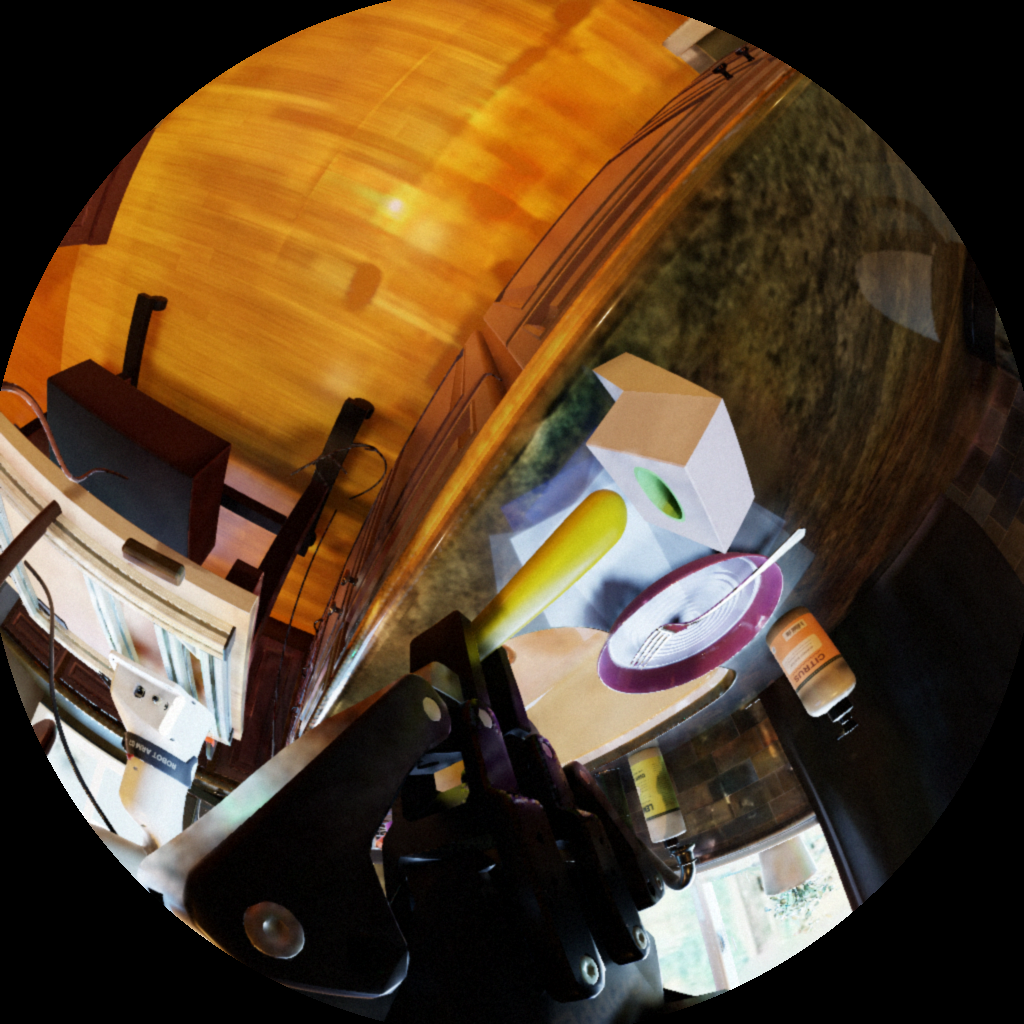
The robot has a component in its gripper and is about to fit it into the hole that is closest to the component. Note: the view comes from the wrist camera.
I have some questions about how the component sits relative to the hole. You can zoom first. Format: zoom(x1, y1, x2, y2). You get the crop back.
zoom(500, 330, 830, 660)
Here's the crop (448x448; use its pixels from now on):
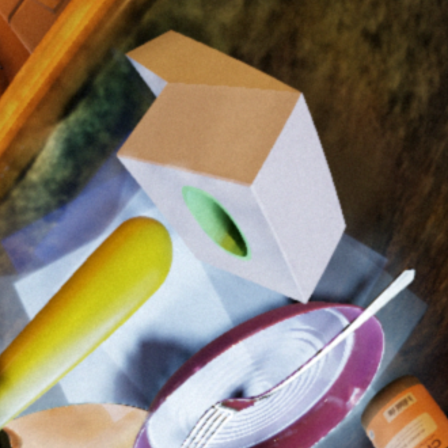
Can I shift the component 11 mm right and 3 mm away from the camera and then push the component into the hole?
Not yet. Swing the component's tail end 9 degrees right and 5 degrees away from the camera, pivoting on its leading end. Then make that move, and slide it straight in.
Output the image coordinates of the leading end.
(166, 230)
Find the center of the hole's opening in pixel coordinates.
(218, 225)
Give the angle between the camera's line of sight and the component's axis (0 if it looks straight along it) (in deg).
69
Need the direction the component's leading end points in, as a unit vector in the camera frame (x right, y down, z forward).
[0.72, -0.68, 0.13]
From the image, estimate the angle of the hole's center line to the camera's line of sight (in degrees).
69
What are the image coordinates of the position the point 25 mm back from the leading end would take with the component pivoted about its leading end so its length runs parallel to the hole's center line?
(110, 311)
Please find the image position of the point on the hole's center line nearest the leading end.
(199, 256)
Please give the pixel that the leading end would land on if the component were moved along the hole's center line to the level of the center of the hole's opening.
(186, 200)
